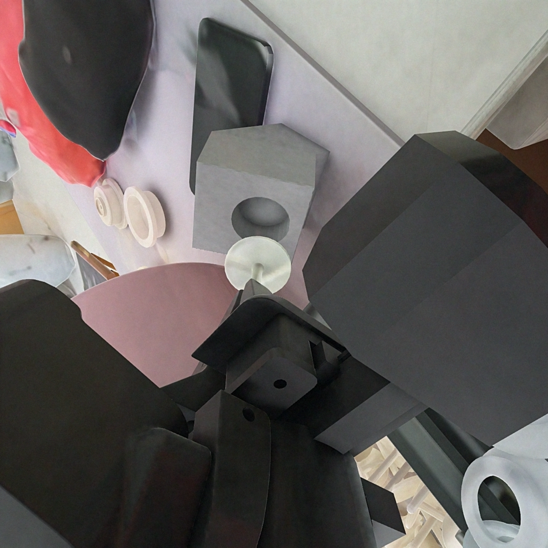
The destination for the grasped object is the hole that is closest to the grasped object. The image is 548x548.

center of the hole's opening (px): (260,222)
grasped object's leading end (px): (258,266)
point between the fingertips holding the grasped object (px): (253,292)
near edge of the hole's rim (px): (265,197)
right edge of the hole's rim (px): (289,228)
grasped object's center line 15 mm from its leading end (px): (256,280)
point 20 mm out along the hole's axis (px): (256,243)
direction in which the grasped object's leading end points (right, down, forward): [0.03, -0.48, 0.88]
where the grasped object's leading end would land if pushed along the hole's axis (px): (266,222)
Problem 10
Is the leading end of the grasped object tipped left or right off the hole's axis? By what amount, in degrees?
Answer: left, 1 deg
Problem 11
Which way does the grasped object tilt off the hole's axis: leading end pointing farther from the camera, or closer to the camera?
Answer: farther
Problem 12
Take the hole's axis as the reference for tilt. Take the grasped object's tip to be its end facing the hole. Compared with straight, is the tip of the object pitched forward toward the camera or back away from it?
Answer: The tip is pitched back away from the camera.
